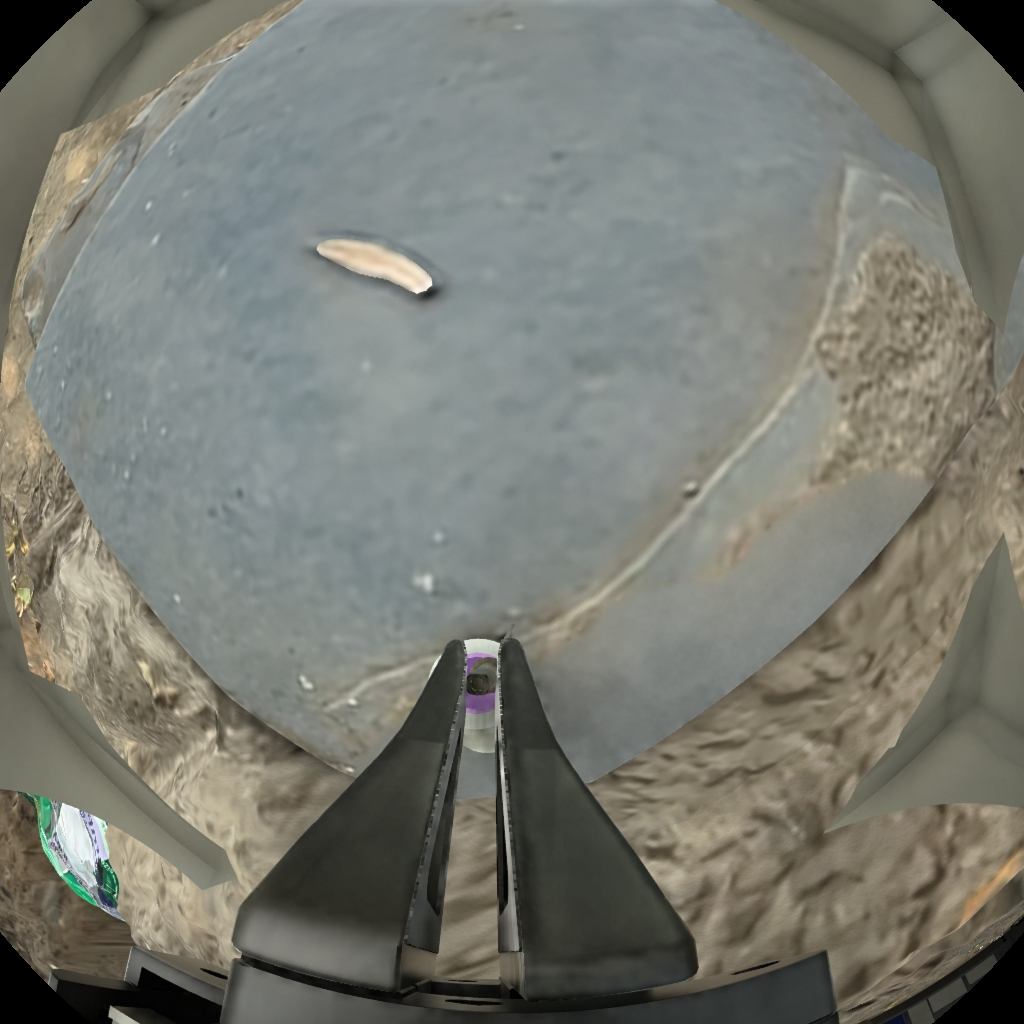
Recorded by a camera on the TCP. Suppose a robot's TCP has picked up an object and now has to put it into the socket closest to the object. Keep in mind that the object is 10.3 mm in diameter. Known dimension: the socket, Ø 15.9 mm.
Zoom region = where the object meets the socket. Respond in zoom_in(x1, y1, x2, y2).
zoom_in(400, 580, 560, 740)
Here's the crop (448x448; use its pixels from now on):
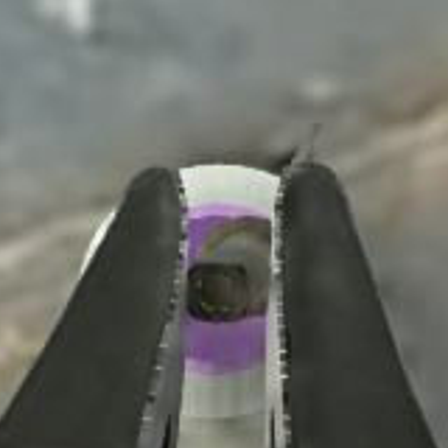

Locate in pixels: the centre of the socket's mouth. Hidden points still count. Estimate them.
(214, 287)

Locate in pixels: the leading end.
(249, 264)

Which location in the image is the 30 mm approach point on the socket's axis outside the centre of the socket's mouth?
(174, 166)

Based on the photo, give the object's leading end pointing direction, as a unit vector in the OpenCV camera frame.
[0.07, 0.24, 0.97]

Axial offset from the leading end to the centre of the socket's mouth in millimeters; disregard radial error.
2.4 mm

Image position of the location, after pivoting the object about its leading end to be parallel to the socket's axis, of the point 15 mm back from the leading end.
(235, 207)

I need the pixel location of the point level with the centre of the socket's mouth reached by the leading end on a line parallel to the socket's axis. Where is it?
(251, 272)

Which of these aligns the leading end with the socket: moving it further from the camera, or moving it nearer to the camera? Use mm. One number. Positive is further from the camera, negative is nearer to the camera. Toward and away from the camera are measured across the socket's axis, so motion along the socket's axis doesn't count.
-0.5

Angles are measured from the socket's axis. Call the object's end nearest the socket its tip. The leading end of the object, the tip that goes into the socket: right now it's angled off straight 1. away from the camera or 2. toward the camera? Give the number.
1

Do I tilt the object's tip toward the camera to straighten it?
Yes.

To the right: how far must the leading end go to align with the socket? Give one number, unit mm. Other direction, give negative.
-4.0

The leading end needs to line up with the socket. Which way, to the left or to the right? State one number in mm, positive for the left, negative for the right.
+4.0

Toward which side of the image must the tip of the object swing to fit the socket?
Left

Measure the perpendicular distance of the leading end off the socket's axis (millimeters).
4.0
